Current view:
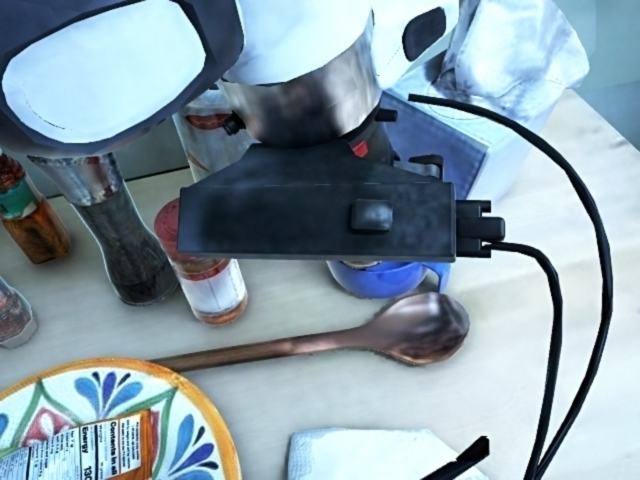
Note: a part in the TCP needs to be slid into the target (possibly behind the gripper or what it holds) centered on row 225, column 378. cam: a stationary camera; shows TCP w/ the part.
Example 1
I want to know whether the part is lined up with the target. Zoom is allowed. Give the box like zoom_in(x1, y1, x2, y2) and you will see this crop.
zoom_in(260, 160, 500, 400)
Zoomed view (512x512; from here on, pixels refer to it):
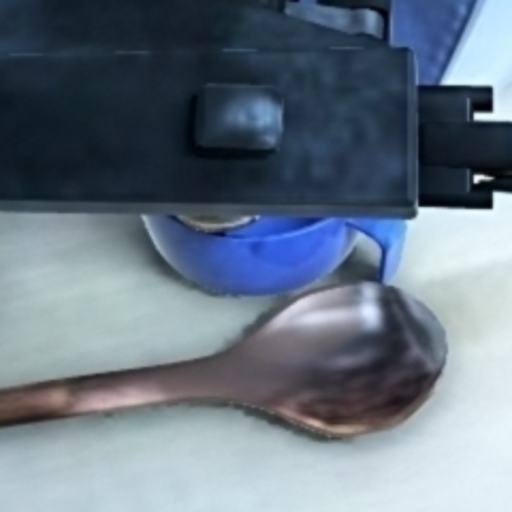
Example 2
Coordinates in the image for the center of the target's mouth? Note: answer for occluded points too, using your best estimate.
x=252, y=140
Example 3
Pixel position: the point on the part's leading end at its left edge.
x=164, y=185
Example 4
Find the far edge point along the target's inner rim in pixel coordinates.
x=248, y=58
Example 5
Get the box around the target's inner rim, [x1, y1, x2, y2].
[134, 59, 374, 233]
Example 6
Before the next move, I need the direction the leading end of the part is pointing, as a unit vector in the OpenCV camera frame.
[0.27, 0.50, 0.82]
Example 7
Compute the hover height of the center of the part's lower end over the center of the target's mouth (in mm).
14.4 mm
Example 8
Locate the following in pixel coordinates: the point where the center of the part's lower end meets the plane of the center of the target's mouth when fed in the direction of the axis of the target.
x=225, y=201
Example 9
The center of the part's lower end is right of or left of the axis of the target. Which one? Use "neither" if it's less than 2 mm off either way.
Left
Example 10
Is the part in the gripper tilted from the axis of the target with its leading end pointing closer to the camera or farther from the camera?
Farther
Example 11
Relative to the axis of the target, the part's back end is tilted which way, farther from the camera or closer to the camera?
Closer
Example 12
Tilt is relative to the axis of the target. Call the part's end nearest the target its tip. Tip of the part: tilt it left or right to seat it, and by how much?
Left by 10°
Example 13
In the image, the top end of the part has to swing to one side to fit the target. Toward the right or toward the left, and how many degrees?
Toward the right, 10°
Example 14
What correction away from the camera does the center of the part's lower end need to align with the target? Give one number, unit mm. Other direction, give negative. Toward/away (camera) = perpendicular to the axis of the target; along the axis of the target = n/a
33.8
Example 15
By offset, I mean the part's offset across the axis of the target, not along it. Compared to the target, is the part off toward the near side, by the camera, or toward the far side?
Toward the near side, 33.8 mm.
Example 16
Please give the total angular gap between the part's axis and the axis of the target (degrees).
14 deg
